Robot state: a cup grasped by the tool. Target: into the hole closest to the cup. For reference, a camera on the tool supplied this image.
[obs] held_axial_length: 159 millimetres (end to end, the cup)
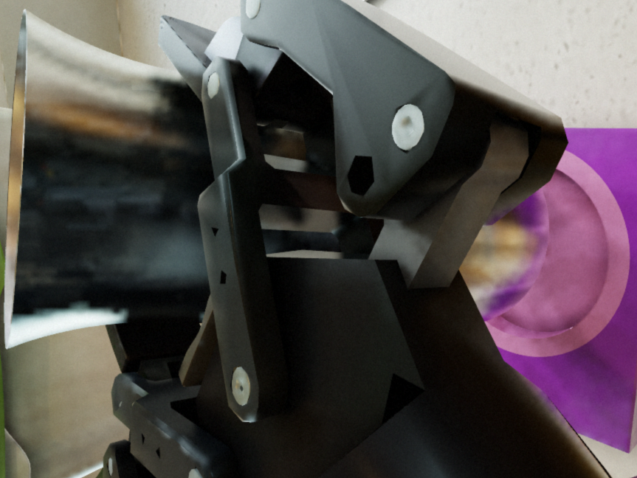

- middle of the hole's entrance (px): (519, 251)
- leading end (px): (481, 232)
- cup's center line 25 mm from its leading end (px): (439, 228)
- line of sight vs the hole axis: 32°
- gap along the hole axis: 21.7 mm
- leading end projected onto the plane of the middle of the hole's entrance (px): (507, 228)
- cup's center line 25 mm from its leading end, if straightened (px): (445, 238)
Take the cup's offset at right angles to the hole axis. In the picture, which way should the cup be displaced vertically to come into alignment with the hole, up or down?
Down
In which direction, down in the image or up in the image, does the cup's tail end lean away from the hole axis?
up
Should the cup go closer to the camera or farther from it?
Closer
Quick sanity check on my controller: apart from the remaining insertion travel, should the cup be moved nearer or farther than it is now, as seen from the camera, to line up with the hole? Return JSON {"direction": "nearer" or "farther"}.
{"direction": "nearer"}
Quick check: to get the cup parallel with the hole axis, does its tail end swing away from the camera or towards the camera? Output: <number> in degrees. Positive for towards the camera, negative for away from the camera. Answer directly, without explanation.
+6
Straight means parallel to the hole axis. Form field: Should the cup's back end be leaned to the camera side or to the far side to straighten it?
The back end should be leaned 6° to the camera side.
